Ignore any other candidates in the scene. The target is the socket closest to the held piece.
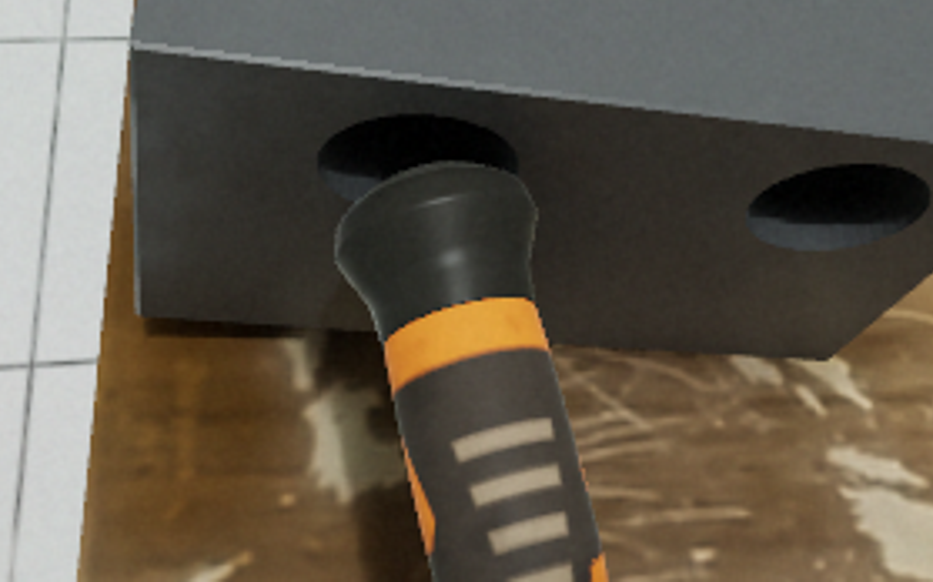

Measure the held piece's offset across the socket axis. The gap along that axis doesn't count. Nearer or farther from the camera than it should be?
nearer
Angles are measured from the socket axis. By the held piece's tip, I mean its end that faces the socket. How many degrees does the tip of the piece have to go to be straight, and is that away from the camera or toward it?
5°, away from the camera
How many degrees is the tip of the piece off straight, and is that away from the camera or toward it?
5°, toward the camera
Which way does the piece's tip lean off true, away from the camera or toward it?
Toward
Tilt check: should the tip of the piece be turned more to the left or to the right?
right
